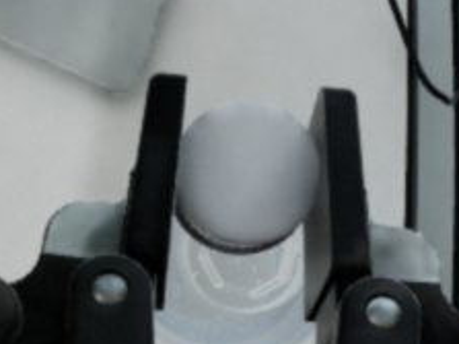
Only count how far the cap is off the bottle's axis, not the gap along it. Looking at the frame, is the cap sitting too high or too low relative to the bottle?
Too high

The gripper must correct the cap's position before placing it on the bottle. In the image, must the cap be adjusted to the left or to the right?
To the right

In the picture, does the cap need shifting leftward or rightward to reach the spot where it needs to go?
It needs shifting rightward.

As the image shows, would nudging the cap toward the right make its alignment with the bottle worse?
No
